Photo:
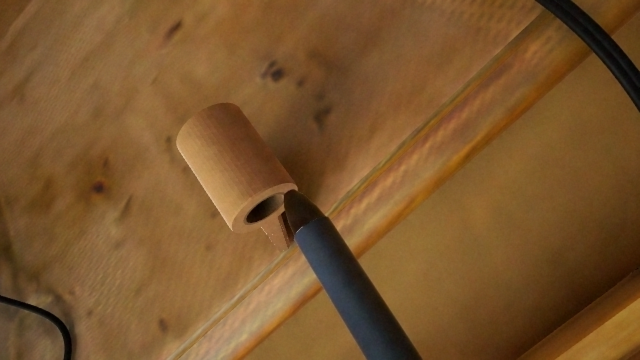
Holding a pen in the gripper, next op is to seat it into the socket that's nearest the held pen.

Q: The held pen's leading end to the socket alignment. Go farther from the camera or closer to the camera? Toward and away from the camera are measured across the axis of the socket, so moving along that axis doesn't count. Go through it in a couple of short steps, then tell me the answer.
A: Leading end at (288, 192), socket at (265, 208)
Gap along the axis ≈ 2.4 mm
Pushed straight in, it lands at (283, 185)
Its miss has a component of 8.2 px closer to the camera
Scale that way ≈ 1.44 px/mm
Offset = 8.2 / 1.44 = 5.7 mm
Answer: Farther
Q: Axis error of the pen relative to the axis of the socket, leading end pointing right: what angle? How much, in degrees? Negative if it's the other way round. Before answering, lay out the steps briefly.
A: Leading end at (288, 192)
30 mm back along its center line: (348, 287)
If it were straight, that would be at (357, 286)
The difference has a component of 8.1 px left
At about 4.28 px/mm, that's 8.1 / 4.28 = 1.9 mm
Its rear end leans asin(1.9 / 30) = 4° that way, so its leading end points right
Answer: 4
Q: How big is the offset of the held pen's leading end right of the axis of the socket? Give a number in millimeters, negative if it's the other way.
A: 7.5
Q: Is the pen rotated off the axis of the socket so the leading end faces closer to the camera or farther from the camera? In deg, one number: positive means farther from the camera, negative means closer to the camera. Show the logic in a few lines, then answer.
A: Leading end at (288, 192)
30 mm back along its center line: (348, 287)
If it were straight, that would be at (357, 286)
The difference has a component of 3.6 px closer to the camera
At about 0.76 px/mm, that's 3.6 / 0.76 = 4.7 mm
Its rear end leans asin(4.7 / 30) = 9° that way, so its leading end points farther from the camera
Answer: 9
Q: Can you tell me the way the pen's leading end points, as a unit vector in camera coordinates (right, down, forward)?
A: [-0.49, -0.71, 0.51]
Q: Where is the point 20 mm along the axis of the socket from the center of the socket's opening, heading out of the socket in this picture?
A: (307, 268)
